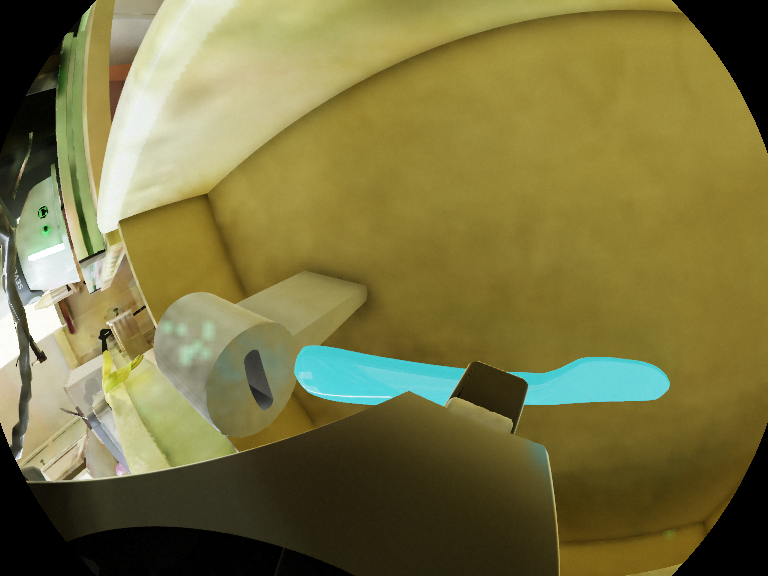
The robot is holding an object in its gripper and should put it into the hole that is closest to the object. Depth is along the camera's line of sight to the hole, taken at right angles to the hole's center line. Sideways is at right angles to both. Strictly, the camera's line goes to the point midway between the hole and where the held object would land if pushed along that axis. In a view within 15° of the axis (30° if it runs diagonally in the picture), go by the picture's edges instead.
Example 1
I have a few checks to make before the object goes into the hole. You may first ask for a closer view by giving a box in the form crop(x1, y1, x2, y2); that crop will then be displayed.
crop(190, 190, 540, 540)
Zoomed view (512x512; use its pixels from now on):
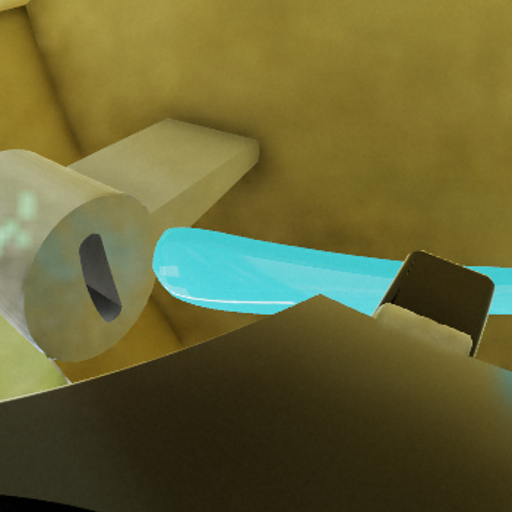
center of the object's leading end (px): (155, 263)
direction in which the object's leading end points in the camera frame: [-0.99, -0.08, 0.12]
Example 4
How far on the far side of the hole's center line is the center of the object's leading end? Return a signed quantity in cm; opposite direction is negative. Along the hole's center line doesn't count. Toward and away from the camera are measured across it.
+0.95
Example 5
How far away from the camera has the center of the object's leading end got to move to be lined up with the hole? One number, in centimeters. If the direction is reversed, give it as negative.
-0.95
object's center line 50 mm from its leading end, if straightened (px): (337, 339)
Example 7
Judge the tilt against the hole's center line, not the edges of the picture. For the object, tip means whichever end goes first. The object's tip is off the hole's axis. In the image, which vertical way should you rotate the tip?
Up
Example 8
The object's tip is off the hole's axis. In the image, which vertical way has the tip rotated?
Down
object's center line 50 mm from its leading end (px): (350, 289)
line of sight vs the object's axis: 67 deg
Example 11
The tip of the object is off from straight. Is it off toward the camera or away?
toward
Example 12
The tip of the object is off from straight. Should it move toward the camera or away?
away
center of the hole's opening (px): (100, 282)
